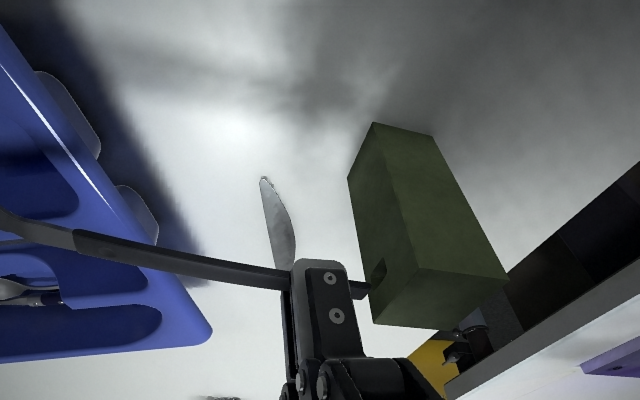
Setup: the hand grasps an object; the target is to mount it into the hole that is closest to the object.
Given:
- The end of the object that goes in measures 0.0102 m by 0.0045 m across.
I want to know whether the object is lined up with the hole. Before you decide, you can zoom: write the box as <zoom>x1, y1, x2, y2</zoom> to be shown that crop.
<zoom>300, 230, 430, 360</zoom>
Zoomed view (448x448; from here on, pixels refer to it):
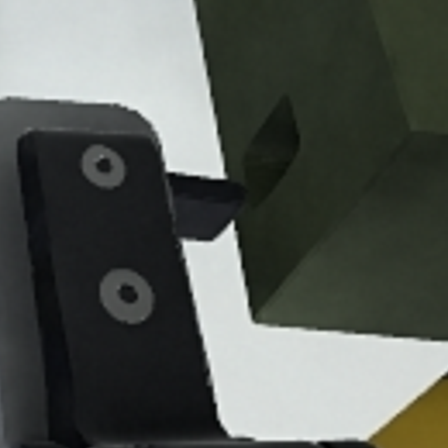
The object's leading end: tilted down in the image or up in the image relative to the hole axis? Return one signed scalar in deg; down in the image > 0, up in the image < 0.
4
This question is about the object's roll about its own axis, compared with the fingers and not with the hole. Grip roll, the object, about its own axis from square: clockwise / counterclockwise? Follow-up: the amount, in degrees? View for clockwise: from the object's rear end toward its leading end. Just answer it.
1° clockwise
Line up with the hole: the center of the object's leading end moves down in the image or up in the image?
Up
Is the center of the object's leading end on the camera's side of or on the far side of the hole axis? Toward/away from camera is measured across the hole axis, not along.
Far side
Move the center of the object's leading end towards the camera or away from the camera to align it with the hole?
Towards
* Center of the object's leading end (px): [233, 215]
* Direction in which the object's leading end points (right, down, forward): [0.95, 0.23, 0.21]
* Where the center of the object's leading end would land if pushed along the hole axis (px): [251, 217]
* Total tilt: 4°
